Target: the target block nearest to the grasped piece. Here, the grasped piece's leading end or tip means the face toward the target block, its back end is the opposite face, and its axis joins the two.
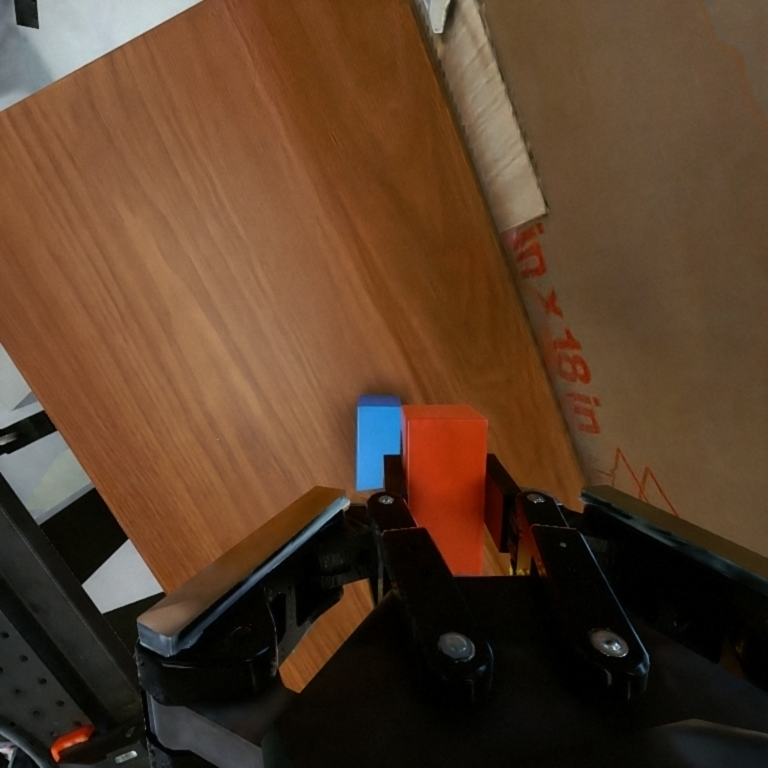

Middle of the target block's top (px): (378, 450)
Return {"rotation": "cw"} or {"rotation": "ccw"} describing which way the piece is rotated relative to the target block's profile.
{"rotation": "ccw"}
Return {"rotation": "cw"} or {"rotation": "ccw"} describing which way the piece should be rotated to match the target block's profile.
{"rotation": "cw"}
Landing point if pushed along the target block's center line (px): (417, 414)
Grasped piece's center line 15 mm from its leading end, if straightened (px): (438, 488)
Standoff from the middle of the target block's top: 86.1 mm
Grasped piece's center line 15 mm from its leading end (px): (439, 485)
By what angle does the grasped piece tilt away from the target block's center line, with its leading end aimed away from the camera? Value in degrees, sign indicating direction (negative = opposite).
6
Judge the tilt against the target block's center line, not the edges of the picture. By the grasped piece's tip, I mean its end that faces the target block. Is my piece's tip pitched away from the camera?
Yes.
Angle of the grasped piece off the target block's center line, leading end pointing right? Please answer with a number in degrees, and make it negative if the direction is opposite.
-1
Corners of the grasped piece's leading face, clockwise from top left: (400, 404), (469, 404), (465, 537), (400, 537)
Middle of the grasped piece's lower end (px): (434, 472)
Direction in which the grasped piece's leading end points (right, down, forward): [-0.01, -0.12, 0.99]
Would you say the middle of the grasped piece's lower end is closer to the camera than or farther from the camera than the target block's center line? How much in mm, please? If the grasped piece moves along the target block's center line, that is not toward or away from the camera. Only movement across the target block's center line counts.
21.7 mm closer
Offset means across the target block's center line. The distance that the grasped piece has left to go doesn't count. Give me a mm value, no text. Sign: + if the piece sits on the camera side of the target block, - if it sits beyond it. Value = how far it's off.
21.7
